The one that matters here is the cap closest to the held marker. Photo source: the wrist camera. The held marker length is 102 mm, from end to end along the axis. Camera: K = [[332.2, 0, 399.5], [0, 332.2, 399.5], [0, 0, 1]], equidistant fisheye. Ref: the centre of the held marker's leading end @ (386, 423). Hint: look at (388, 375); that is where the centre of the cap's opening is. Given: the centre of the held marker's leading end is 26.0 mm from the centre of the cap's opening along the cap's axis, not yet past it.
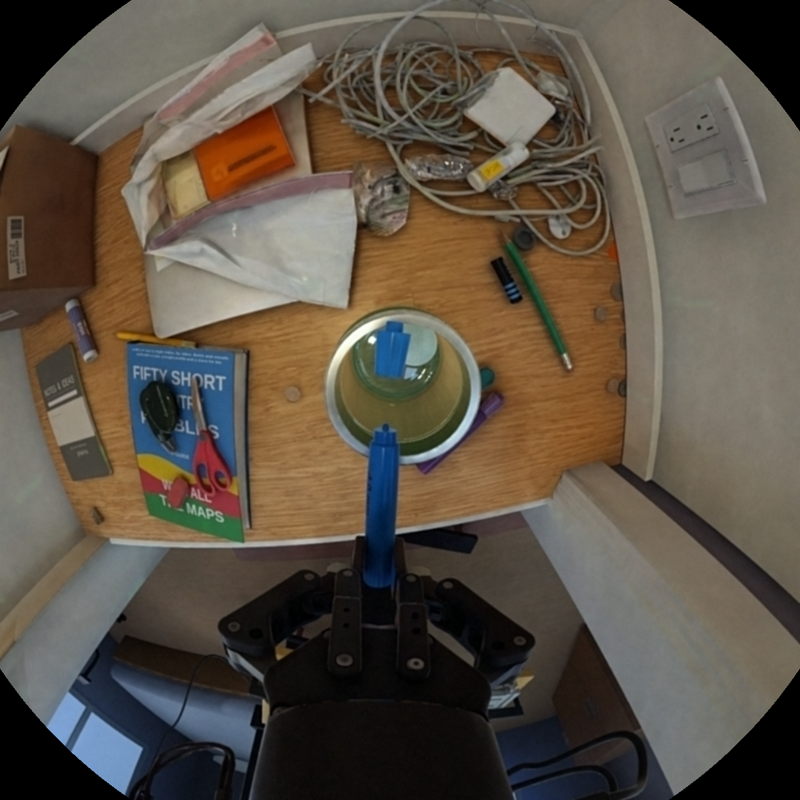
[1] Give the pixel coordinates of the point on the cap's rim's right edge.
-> (401, 376)
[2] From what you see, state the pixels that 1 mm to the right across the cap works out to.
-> 2.0
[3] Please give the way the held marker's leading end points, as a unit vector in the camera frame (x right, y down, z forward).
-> [0.06, -0.99, -0.12]
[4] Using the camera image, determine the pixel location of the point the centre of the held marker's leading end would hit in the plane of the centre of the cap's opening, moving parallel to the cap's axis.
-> (391, 374)
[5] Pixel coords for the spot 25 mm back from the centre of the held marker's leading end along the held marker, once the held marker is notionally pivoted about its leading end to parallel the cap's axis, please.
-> (380, 466)
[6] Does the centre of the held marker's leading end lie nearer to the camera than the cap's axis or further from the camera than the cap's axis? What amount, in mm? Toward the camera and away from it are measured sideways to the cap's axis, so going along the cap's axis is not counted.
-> Unclear from this view: probably between 9.0 mm nearer and 9.0 mm further. I'd look again from closer, or from another side.
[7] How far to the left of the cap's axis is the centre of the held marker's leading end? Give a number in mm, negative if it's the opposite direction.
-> -1.6
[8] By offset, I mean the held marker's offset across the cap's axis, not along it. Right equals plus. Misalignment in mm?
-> 1.6 mm
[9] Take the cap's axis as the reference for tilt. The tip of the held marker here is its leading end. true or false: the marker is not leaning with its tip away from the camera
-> false
